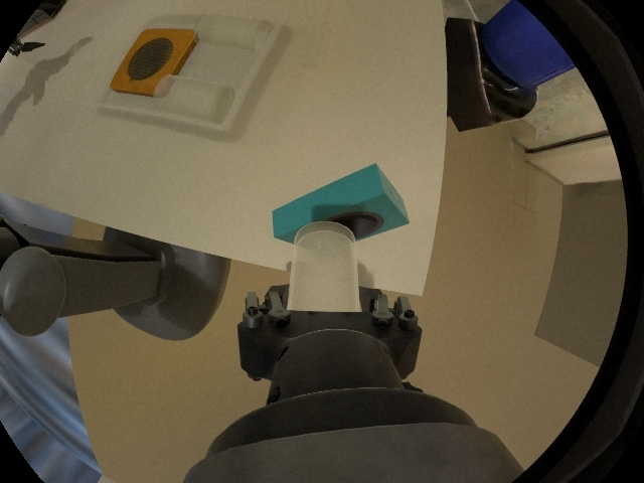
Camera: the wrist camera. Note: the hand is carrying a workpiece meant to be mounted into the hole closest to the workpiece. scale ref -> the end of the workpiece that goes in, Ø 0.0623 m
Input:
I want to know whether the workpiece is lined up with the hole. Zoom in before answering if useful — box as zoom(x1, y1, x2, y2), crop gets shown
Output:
zoom(230, 160, 450, 380)
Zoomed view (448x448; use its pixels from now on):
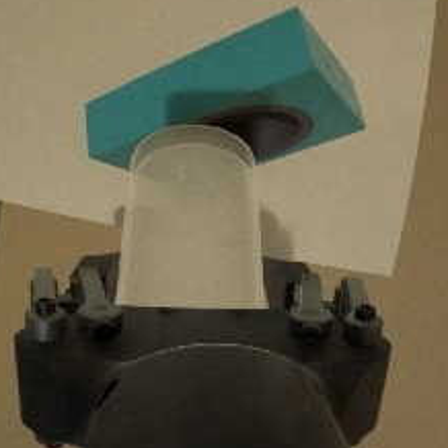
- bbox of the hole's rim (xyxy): [182, 111, 300, 161]
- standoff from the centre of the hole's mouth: 10.4 mm

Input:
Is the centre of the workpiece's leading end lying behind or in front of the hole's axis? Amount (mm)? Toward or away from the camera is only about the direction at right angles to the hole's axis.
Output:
Can't tell exactly from this view: somewhere between 10.0 mm in front and 3.0 mm behind. I'd look again from closer, or from another side.
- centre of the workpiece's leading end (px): [193, 162]

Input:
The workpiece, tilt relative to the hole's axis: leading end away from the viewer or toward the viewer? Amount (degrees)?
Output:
18 deg away

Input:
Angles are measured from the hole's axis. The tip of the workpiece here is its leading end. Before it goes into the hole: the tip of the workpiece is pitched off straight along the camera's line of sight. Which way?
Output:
Away from the lens
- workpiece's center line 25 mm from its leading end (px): [192, 203]
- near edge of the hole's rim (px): [240, 113]
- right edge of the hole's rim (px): [301, 128]
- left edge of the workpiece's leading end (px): [135, 166]
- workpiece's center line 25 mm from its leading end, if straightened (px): [200, 209]
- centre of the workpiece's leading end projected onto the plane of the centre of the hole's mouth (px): [190, 143]
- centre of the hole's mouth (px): [242, 138]
